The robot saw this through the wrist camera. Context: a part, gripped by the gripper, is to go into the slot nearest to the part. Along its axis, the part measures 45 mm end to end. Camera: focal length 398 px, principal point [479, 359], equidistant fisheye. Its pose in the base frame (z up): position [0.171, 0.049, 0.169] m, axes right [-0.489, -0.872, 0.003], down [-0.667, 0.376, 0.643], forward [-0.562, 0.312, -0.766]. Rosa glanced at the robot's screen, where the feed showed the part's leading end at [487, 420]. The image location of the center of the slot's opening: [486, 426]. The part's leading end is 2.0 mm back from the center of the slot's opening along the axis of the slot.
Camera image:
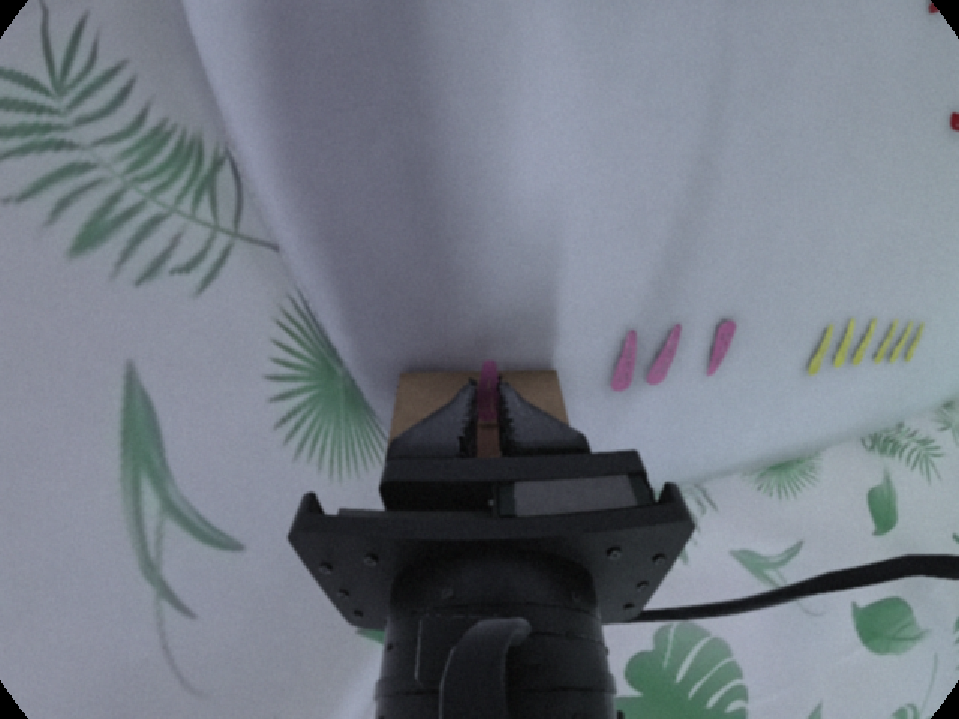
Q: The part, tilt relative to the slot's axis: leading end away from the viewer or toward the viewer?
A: away

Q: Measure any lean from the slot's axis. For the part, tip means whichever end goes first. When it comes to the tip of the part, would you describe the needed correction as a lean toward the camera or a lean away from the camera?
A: Toward

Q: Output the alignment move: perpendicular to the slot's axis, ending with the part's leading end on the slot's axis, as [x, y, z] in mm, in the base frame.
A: [0.1, 0.1, 2.2]

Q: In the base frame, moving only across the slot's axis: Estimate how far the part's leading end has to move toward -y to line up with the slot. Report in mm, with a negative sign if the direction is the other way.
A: -0.1

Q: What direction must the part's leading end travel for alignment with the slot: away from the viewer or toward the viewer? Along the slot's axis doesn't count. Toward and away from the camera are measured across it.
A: toward

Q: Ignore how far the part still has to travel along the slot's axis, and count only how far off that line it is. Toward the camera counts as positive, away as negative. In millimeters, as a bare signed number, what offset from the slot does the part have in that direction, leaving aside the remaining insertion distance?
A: -2.2

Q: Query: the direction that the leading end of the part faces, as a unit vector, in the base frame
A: [-0.85, 0.49, -0.18]

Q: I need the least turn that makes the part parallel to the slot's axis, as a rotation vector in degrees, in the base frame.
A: [5, 9, 1]
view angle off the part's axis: 31°
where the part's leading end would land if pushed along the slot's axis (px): [487, 423]
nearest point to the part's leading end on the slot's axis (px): [486, 424]
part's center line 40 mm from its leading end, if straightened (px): [487, 358]
